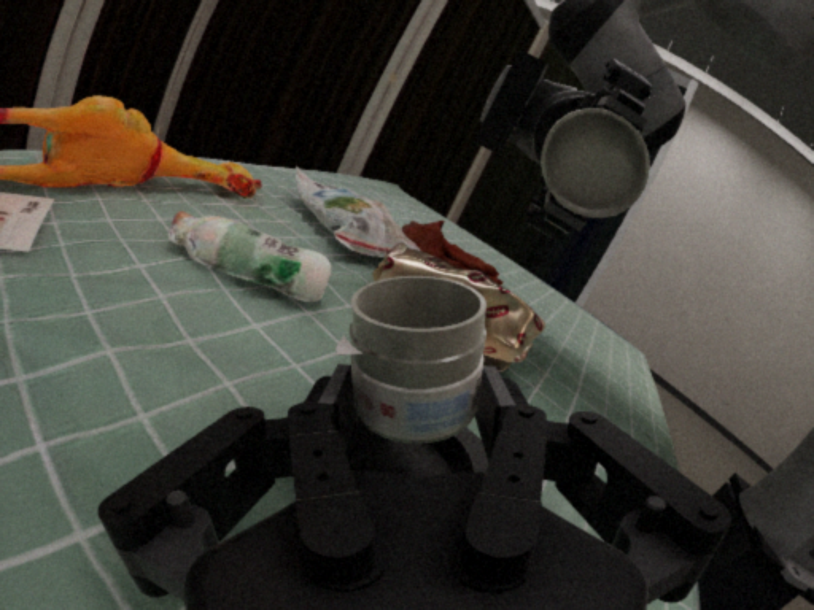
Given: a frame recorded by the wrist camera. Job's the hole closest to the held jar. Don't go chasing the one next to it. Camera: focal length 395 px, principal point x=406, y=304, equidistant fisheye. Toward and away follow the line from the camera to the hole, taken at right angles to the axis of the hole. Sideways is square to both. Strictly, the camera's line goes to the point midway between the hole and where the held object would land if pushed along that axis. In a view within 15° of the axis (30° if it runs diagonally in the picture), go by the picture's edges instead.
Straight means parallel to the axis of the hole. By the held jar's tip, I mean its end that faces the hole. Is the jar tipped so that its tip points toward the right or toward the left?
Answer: Its tip points toward the right.
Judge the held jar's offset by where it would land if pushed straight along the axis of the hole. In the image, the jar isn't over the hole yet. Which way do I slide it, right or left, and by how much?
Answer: Right, 14.2 mm
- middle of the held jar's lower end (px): x=415, y=405
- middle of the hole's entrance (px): x=423, y=453
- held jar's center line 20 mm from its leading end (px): x=417, y=363
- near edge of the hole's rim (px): x=401, y=487
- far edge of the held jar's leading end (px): x=434, y=375
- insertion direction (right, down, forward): [-0.44, 0.81, 0.38]
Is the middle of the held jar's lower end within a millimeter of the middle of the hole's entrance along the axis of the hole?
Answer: no
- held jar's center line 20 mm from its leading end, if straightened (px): x=440, y=368
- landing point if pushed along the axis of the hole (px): x=392, y=440
